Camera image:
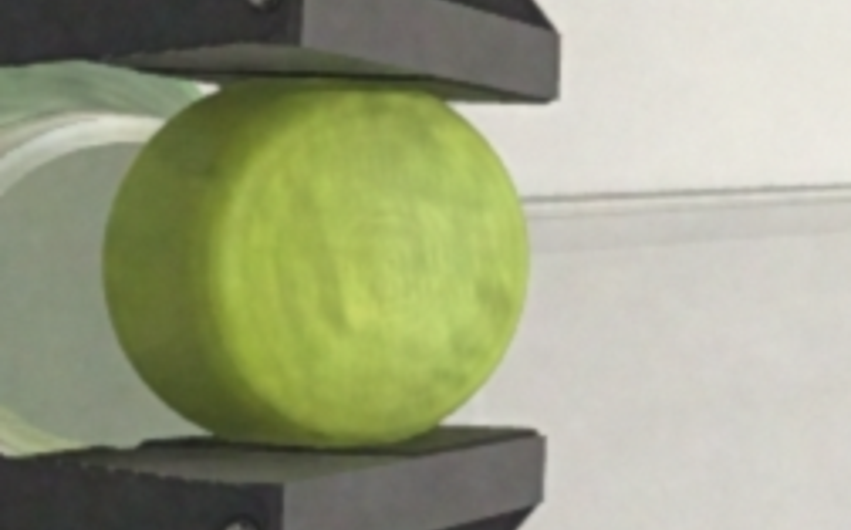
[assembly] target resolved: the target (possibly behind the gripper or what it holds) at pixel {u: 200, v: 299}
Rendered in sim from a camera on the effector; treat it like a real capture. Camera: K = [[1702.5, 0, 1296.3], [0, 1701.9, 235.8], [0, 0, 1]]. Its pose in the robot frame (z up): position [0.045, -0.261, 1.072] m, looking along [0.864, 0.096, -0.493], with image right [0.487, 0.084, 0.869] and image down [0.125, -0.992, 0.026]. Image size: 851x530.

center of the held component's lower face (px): (293, 261)
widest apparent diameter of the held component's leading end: 371 px
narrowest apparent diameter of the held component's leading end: 351 px
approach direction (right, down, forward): [-0.87, -0.03, 0.49]
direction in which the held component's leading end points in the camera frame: [-0.91, 0.00, 0.41]
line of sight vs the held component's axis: 35°
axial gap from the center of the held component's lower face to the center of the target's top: 4.0 mm
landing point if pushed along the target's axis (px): (265, 259)
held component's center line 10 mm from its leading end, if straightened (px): (364, 265)
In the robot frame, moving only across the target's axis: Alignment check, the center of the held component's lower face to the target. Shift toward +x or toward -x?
-x
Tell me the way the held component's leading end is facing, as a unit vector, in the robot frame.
[-0.09, -0.04, -1.00]
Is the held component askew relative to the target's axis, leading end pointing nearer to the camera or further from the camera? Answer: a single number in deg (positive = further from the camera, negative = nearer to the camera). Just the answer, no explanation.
-5
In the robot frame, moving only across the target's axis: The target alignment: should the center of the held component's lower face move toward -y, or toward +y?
-y
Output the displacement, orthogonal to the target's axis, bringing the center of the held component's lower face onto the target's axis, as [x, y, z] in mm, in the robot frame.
[-4.8, -3.8, 0.0]
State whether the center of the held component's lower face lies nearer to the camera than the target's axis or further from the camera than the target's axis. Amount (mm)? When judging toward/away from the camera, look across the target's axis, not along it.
4.9 mm further
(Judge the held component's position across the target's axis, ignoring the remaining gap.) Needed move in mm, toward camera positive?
4.9 mm
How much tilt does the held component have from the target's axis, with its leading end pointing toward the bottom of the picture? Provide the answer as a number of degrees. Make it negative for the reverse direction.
2
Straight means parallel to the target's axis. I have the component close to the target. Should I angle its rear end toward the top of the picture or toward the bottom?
Bottom
